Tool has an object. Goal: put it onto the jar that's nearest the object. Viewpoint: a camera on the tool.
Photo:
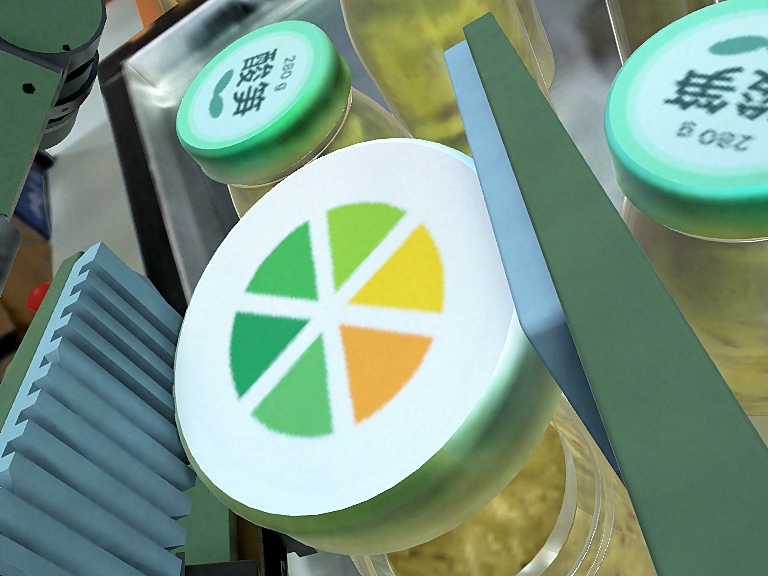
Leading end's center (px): [381, 349]
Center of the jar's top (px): [451, 475]
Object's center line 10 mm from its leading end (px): [340, 320]
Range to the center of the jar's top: 12.9 cm
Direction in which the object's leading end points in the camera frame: [0.50, 0.43, 0.75]
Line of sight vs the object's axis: 38.3°
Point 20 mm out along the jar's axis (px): [401, 430]
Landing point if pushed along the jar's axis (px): [473, 446]
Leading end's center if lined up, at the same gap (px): [351, 384]
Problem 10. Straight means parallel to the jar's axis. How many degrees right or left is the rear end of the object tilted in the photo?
4.4° left.
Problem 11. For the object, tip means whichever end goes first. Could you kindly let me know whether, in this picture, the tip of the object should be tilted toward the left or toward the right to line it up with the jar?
The tip should be tilted toward the left.
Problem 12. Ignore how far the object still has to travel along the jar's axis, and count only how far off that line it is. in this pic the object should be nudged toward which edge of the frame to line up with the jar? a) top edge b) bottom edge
b
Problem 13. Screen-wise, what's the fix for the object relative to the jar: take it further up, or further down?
Take it further down on the screen.
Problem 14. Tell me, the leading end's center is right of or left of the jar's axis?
Right
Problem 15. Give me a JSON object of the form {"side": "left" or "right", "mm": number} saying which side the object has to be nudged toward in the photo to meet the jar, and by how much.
{"side": "left", "mm": 4.3}
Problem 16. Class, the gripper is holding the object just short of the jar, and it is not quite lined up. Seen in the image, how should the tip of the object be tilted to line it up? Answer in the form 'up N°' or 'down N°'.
down 4.7°
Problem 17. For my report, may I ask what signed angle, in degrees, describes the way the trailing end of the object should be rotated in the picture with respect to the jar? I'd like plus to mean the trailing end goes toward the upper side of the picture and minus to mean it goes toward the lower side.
+4.7°
